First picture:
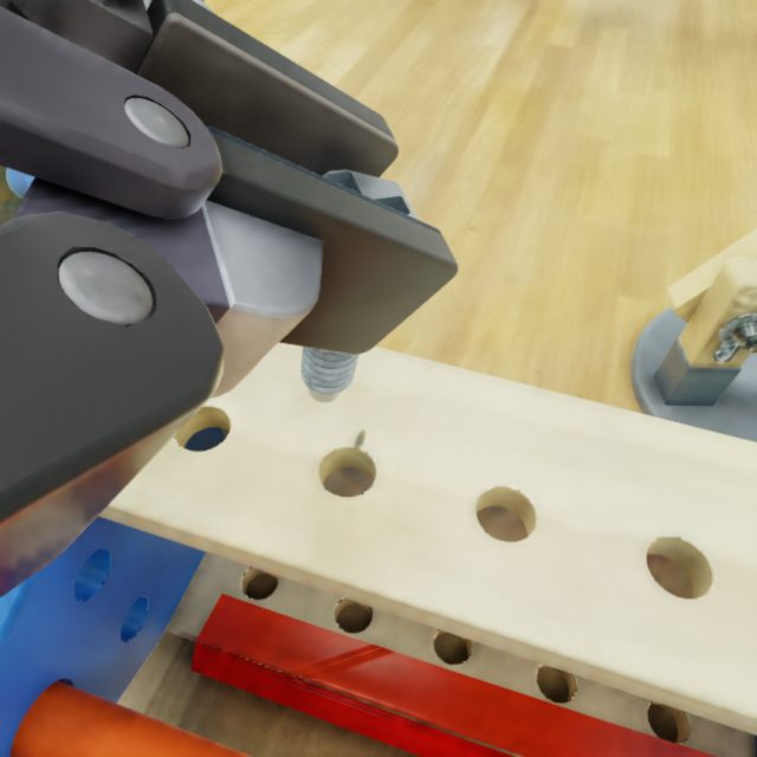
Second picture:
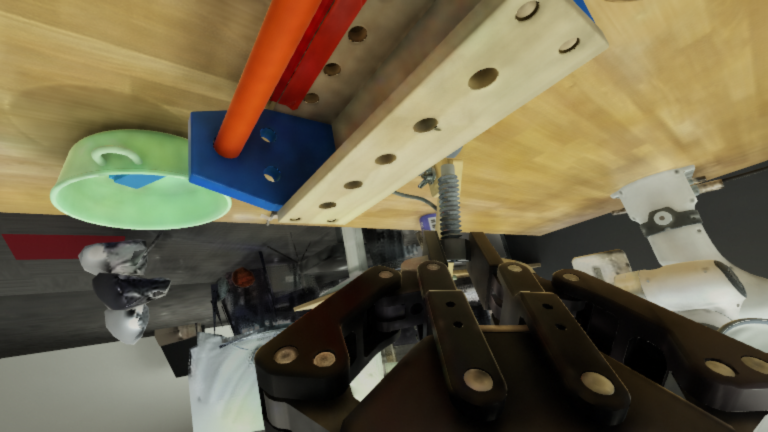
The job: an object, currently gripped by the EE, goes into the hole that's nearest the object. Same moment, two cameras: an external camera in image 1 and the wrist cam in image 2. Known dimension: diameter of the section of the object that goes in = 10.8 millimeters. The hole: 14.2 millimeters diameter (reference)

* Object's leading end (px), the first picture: (324, 389)
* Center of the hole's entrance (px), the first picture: (347, 470)
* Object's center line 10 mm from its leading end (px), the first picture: (328, 364)
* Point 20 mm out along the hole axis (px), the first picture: (346, 425)
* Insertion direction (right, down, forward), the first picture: [-0.02, 0.64, 0.77]
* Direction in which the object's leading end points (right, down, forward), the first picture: [-0.17, 0.51, 0.84]
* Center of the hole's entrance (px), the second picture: (425, 125)
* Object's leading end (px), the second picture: (447, 165)
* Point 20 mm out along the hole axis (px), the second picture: (433, 156)
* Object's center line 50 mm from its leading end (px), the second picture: (452, 258)
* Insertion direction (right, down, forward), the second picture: [-0.19, -0.93, 0.31]
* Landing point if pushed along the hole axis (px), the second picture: (434, 121)
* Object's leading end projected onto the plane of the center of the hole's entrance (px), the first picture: (329, 458)

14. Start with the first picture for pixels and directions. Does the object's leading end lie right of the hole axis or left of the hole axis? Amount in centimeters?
Left, 0.4 cm

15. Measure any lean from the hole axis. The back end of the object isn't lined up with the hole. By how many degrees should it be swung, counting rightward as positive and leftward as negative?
-8°

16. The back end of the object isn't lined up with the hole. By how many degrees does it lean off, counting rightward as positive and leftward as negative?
+8°

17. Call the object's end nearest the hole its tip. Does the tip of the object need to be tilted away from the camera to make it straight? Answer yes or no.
no

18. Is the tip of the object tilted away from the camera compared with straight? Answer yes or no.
yes

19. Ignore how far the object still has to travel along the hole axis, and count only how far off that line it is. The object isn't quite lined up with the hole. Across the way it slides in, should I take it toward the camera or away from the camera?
toward

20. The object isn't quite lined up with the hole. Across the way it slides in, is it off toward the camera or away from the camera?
away

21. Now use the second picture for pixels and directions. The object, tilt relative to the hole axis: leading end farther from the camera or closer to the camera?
Closer

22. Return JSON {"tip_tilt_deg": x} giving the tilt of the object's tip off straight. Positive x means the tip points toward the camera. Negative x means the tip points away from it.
{"tip_tilt_deg": 2}

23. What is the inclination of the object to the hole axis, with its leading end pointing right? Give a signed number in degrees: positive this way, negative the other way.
12

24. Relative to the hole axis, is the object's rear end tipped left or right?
Left
